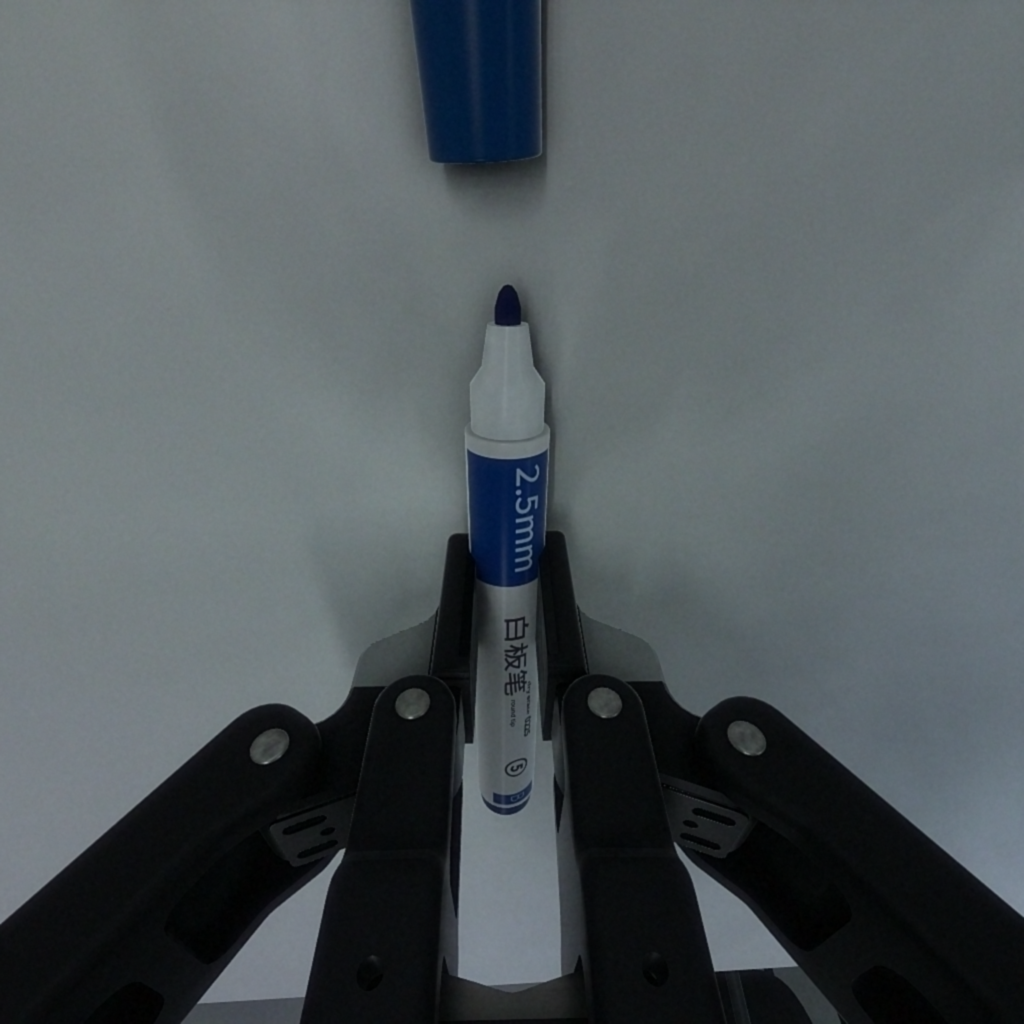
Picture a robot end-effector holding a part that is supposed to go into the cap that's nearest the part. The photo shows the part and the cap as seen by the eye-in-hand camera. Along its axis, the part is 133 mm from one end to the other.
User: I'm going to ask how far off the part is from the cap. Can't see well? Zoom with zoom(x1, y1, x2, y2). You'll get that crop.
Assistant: zoom(320, 80, 770, 530)
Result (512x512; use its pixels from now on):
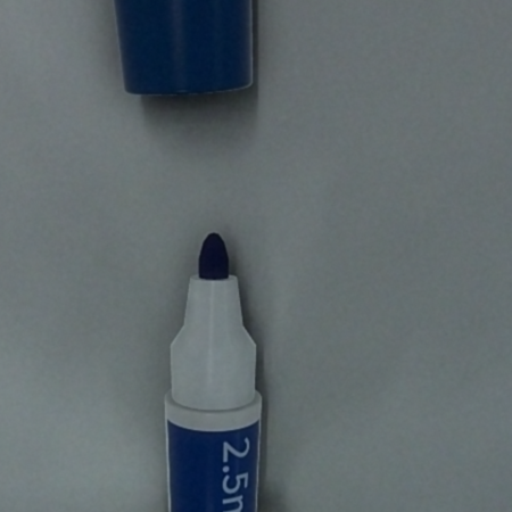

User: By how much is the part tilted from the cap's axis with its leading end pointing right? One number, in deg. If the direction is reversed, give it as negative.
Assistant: 3

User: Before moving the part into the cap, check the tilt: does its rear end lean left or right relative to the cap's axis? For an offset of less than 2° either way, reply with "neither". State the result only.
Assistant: Left

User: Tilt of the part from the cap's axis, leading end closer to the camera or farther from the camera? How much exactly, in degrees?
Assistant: Farther, 10°

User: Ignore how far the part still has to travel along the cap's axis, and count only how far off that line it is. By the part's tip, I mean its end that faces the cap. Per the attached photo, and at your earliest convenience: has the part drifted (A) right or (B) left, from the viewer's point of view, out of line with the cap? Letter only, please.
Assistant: A

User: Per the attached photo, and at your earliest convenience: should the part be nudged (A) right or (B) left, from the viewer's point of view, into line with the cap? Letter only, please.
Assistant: B

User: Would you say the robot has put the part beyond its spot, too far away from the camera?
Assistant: No

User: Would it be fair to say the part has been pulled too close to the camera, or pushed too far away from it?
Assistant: pulled
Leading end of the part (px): [213, 232]
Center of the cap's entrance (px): [188, 88]
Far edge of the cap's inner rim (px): [188, 84]
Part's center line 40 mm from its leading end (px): [212, 483]
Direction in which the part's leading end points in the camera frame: [0.01, -0.88, -0.48]
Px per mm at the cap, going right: 7.9
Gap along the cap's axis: 17 mm
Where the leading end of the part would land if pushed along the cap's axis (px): [207, 89]
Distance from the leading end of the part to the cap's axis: 4 mm
